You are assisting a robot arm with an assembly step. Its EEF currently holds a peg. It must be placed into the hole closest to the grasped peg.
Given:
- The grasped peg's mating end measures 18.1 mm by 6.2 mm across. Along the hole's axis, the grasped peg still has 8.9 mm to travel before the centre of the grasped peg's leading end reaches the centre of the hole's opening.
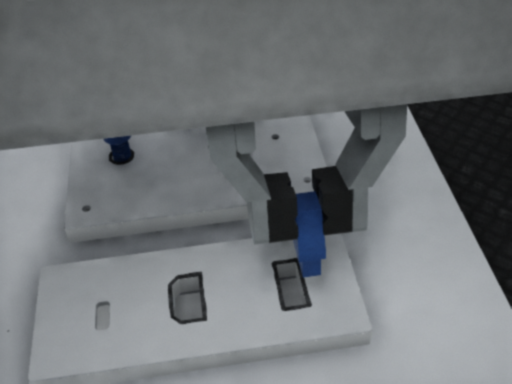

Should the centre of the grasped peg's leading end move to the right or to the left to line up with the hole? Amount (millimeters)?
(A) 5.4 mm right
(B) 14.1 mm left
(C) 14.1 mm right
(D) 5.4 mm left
D
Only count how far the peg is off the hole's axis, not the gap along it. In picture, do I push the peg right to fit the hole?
No
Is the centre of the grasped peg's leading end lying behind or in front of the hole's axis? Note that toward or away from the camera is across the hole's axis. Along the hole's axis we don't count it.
behind
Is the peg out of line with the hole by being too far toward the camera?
No
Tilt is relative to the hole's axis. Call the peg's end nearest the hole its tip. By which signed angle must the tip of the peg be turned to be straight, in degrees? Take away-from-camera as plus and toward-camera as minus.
+7.0°
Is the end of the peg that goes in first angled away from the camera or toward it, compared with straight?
toward
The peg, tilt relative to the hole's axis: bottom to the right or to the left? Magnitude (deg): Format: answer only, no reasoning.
right, 1.6 degrees
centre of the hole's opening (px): (290, 283)
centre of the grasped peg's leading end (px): (306, 258)
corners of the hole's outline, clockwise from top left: (275, 263), (296, 261), (306, 304), (284, 307)
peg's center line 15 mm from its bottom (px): (306, 225)
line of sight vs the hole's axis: 37.1 degrees
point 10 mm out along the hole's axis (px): (290, 265)
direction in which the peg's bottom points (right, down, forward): [0.06, 0.79, 0.61]
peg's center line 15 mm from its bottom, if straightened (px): (307, 229)
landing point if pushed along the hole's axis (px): (306, 274)
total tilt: 7.1 degrees
